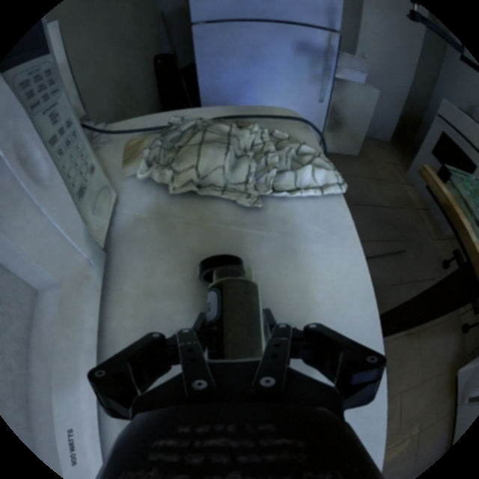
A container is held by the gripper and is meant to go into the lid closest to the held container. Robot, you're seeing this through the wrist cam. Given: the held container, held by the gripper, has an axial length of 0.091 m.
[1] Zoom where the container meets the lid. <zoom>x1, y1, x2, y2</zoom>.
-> <zoom>170, 180, 330, 340</zoom>
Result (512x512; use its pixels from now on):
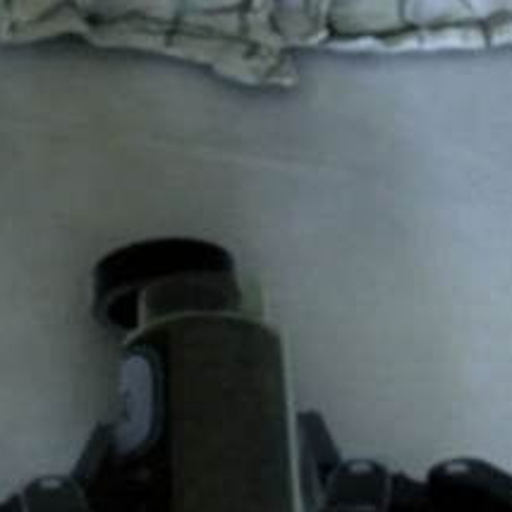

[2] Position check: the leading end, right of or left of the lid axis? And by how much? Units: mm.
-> Right, 10.5 mm

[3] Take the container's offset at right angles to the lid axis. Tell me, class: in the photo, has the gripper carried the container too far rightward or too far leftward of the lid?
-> It has carried it too far rightward.

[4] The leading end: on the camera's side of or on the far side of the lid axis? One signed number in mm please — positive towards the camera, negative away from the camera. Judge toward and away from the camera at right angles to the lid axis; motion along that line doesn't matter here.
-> +10.9
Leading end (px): [203, 297]
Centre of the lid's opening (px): [167, 309]
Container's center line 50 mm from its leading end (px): [209, 481]
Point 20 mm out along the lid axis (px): [174, 375]
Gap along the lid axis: 2.4 mm
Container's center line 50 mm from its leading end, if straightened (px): [228, 479]
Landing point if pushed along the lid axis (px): [202, 289]
